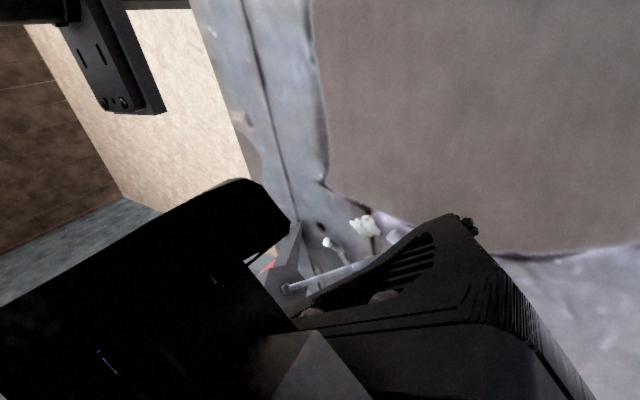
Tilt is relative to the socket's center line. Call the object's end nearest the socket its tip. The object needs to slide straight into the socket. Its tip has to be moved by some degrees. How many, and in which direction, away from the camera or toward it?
4 degrees, away from the camera.
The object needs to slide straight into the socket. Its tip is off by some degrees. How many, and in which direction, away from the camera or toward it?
4 degrees, toward the camera.
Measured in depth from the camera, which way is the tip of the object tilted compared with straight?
Toward the camera
